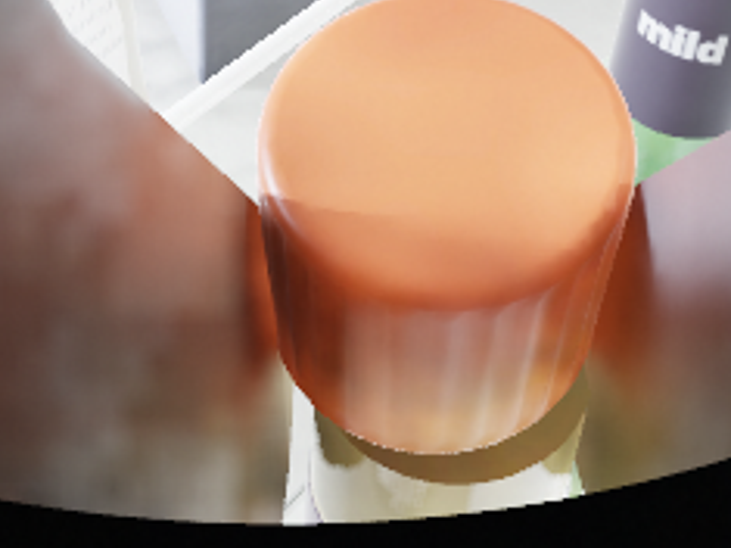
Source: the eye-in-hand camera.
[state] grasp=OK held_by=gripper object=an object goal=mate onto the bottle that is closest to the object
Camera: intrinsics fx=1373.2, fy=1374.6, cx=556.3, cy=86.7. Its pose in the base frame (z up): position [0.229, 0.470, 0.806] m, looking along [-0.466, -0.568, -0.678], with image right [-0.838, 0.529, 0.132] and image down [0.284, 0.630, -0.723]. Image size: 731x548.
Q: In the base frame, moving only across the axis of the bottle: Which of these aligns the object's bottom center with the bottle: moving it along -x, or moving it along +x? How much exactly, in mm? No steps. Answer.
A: -x, 0.3 mm
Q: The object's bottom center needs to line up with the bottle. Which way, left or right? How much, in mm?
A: Right, 2.0 mm
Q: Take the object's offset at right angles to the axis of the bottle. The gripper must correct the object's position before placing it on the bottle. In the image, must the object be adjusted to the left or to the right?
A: To the right
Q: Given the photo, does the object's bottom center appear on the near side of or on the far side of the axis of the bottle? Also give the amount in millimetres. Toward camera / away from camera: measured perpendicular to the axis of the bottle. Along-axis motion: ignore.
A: Far side, 2.4 mm
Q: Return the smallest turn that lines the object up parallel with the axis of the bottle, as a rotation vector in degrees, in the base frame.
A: [8, -6, 0]
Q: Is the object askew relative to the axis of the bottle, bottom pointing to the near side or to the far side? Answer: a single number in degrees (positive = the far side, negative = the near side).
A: 10
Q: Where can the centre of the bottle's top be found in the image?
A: (456, 359)
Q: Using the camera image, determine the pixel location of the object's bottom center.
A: (435, 299)
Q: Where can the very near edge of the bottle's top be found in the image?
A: (441, 484)
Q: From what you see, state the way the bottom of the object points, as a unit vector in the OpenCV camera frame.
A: [-0.11, 0.59, 0.80]
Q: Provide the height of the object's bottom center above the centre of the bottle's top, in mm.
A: 3.8 mm
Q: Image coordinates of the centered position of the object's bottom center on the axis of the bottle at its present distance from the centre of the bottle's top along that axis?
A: (460, 328)
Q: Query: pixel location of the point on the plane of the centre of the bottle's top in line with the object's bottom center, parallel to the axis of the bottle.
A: (432, 330)
